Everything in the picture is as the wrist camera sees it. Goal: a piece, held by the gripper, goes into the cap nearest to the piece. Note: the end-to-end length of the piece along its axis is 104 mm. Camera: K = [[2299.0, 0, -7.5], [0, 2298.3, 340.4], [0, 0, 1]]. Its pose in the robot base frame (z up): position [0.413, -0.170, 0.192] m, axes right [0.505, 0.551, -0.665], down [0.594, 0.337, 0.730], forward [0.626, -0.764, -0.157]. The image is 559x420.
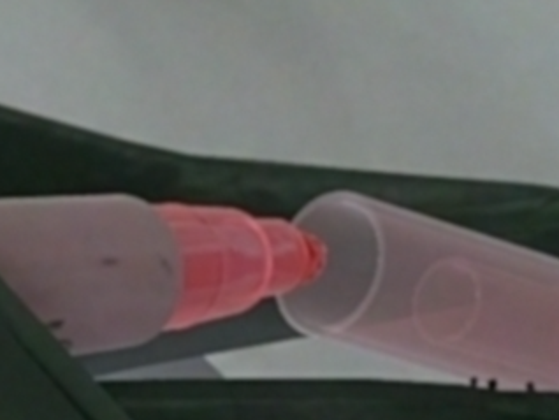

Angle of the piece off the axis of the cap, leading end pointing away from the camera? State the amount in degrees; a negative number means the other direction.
13.1

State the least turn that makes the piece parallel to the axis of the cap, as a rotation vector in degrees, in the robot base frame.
[7, -11, 12]

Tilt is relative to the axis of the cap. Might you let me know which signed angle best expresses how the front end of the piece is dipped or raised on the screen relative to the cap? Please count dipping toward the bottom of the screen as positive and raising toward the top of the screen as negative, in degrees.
-12.4°

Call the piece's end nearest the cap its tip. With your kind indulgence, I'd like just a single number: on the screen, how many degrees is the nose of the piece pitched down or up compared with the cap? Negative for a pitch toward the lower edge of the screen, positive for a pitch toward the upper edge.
+12.4°

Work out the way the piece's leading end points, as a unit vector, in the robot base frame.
[0.75, -0.24, -0.61]

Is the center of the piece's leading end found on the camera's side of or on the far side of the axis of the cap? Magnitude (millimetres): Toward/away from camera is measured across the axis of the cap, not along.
camera's side, 2.2 mm

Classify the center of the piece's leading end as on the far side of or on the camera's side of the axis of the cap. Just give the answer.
camera's side
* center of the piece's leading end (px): (318, 256)
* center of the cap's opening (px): (328, 263)
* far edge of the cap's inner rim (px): (285, 250)
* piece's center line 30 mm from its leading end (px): (93, 277)
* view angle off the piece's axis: 33.0°
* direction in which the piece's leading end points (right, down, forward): [0.65, -0.08, 0.75]
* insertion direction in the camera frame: [0.76, 0.19, 0.63]
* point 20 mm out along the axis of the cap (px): (161, 211)
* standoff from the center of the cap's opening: 3.8 mm
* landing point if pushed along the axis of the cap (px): (348, 265)
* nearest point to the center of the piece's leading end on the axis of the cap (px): (299, 254)
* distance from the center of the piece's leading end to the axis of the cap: 2.2 mm
